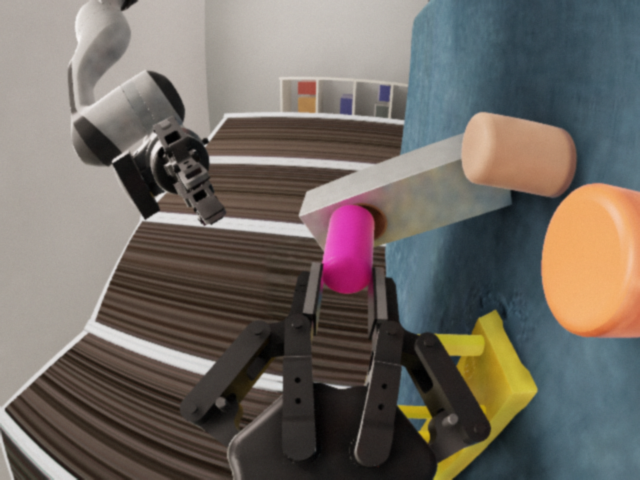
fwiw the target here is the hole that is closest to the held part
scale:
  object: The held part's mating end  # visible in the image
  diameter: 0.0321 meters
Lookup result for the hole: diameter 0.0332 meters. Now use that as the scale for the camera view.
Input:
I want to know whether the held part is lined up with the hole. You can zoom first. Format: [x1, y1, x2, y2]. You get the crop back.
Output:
[270, 160, 420, 310]
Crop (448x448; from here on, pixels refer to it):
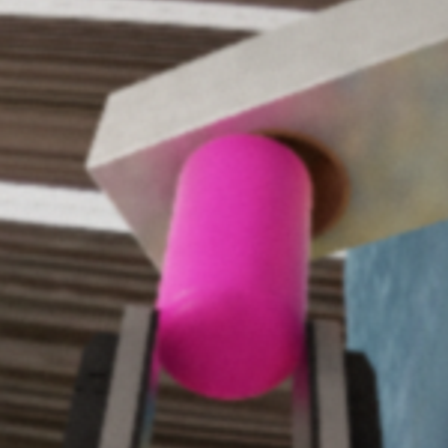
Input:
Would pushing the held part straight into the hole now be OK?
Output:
No. Tilt the held part's rear end 4° farther from the camera, pivoting on its leading end. Shift the held part 7.2 mm right and 1.6 mm farther from the camera. Then push it straight in.
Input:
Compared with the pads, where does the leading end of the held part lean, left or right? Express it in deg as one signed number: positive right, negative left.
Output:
2
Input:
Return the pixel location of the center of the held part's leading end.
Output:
(244, 190)
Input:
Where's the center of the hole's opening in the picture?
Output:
(275, 191)
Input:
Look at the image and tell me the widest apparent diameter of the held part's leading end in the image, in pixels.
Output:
133 px
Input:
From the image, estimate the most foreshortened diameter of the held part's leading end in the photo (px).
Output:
109 px
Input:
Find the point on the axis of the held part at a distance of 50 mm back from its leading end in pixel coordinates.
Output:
(232, 338)
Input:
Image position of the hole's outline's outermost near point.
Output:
(279, 135)
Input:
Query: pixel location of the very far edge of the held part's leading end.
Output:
(241, 242)
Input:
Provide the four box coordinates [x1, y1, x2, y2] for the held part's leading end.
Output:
[178, 133, 311, 242]
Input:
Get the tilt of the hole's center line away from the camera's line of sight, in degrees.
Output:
39°
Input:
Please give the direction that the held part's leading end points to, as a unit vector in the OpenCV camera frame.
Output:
[0.13, -0.61, 0.78]
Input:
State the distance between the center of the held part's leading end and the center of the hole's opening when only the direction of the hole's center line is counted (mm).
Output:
2.3 mm
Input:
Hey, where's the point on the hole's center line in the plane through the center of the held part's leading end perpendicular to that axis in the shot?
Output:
(274, 197)
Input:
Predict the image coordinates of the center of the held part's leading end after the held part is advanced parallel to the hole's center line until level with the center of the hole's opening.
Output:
(245, 184)
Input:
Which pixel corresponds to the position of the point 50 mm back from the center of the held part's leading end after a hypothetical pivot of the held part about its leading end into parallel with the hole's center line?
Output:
(228, 349)
